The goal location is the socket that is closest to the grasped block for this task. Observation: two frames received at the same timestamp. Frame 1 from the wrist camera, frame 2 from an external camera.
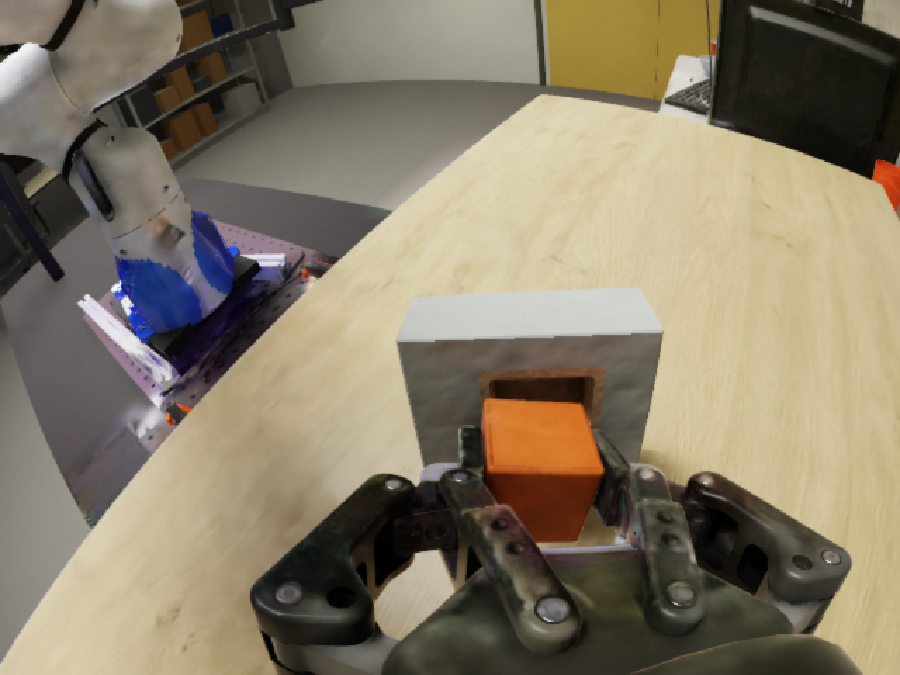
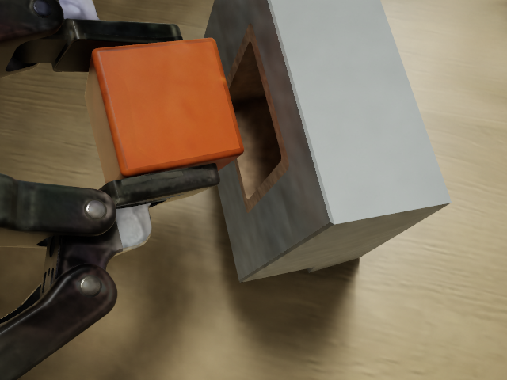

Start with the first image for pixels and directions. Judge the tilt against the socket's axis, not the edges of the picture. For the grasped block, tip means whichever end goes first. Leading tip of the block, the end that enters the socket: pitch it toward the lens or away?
Toward the lens
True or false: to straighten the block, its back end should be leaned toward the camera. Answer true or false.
false
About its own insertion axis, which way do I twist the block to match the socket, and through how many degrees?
Counterclockwise, through 10 degrees.
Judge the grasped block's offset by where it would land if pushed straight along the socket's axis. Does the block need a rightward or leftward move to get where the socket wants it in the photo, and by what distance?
Rightward, 7 mm
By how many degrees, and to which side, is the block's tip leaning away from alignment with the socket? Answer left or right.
5 degrees, left
